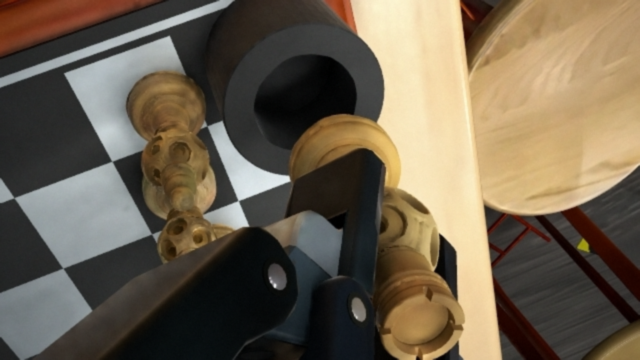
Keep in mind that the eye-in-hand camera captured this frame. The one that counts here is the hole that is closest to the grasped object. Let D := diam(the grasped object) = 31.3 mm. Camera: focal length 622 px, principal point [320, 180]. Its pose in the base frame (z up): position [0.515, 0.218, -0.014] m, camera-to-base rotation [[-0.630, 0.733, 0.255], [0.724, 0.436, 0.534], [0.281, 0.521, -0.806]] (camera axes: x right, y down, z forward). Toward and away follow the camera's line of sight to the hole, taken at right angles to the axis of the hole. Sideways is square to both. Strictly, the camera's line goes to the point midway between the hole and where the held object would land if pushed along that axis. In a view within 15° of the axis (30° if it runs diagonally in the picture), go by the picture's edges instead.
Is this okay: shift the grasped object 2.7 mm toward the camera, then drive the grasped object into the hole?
No. Tilt the grasped object's tail end 2° right and 10° away from the camera, pivoting on its leading end. Then make that move, and push it straight in.
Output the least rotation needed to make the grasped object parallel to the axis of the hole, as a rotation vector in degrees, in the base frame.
[-10, 2, 0]
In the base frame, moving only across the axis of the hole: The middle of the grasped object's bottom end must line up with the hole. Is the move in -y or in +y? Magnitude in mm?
-y, 2.3 mm
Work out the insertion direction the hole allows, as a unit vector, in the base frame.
[0.00, 0.00, -1.00]
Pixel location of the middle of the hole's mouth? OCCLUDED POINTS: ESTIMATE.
[306, 105]
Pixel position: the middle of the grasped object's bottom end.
[341, 163]
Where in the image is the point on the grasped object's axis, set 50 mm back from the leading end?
[387, 253]
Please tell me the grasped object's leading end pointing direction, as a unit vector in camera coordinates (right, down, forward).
[-0.17, -0.41, 0.90]
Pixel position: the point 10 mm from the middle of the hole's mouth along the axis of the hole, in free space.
[314, 118]
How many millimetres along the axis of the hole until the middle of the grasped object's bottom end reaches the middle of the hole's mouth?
35.0 mm
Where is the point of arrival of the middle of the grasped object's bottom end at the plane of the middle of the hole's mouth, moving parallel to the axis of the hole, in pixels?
[309, 111]
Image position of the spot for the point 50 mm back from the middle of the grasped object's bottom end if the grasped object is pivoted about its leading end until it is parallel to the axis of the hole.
[410, 275]
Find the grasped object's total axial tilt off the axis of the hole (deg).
10°
